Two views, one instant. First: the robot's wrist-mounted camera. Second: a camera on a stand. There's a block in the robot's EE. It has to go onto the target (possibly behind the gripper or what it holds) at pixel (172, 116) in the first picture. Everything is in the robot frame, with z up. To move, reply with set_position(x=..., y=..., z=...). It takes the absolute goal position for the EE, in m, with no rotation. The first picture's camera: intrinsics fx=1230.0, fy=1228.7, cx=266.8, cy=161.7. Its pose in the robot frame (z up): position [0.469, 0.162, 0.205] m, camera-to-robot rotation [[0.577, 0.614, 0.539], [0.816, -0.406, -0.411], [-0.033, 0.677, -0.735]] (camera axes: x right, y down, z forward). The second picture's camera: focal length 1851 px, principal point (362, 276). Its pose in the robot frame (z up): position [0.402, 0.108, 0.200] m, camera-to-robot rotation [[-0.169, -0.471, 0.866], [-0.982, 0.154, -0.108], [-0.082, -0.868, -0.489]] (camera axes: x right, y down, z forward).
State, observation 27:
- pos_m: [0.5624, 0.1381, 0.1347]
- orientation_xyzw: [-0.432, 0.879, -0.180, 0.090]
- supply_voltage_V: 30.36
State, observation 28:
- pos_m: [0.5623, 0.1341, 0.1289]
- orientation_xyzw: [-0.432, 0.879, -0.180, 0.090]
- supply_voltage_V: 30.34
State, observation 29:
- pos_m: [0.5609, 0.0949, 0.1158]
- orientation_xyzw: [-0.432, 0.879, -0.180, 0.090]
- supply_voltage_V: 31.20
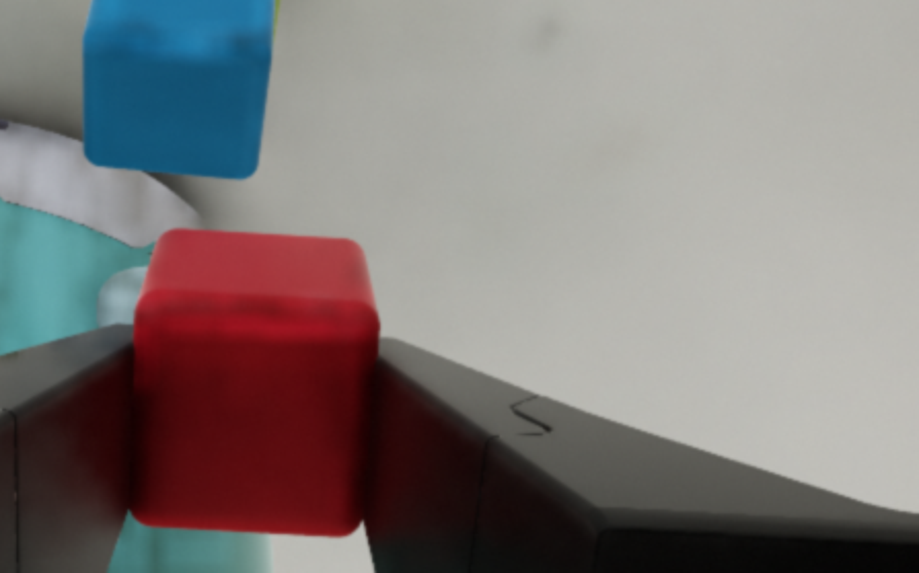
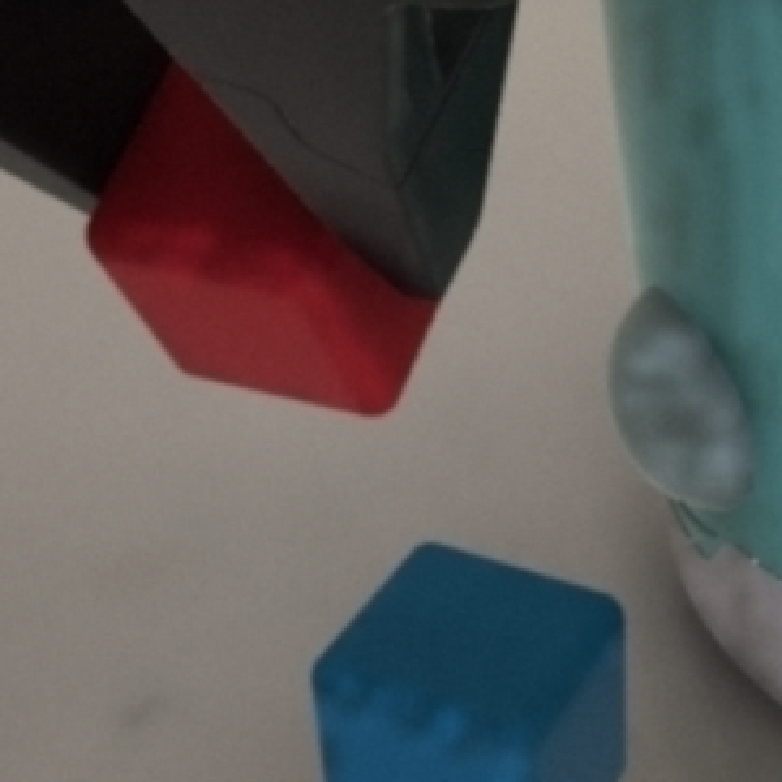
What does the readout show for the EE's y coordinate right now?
0.0949 m
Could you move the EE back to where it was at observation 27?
set_position(x=0.5624, y=0.1381, z=0.1347)
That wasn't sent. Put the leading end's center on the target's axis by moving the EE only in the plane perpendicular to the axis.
set_position(x=0.5512, y=0.0854, z=0.1158)
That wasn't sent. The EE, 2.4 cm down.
set_position(x=0.5609, y=0.0949, z=0.0918)
